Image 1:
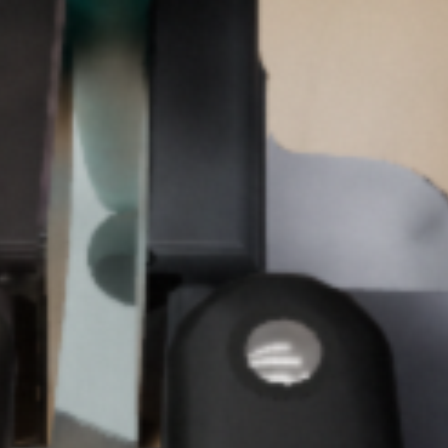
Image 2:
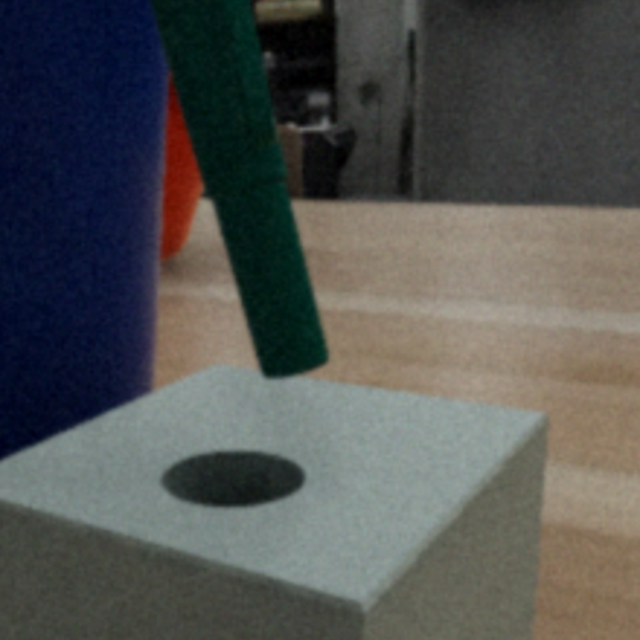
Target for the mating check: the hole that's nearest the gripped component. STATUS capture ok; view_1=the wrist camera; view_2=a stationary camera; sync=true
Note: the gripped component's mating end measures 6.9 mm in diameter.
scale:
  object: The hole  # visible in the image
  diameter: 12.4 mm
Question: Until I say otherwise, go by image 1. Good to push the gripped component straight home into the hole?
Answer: No. Tilt the gripped component's back end 16.1 degrees away from the viewer, pivoting on its bottom. Shift the gripped component 5 mm to the right and 4 mm toward the viewer. Then slide it straight in.
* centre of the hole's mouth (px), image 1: [137, 256]
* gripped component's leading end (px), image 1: [120, 188]
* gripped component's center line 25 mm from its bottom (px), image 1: [119, 161]
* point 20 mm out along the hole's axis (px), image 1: [158, 196]
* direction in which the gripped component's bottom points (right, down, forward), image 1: [-0.06, 0.28, 0.96]
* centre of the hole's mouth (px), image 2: [233, 476]
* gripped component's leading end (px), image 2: [296, 371]
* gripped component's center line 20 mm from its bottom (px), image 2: [236, 141]
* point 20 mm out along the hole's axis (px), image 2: [225, 247]
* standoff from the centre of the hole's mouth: 9 mm
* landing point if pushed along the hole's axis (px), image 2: [297, 466]
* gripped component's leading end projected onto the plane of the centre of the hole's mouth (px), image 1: [112, 215]

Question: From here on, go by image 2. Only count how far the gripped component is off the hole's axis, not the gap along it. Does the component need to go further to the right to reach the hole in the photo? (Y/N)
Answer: N

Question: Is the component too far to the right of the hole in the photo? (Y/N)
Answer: Y
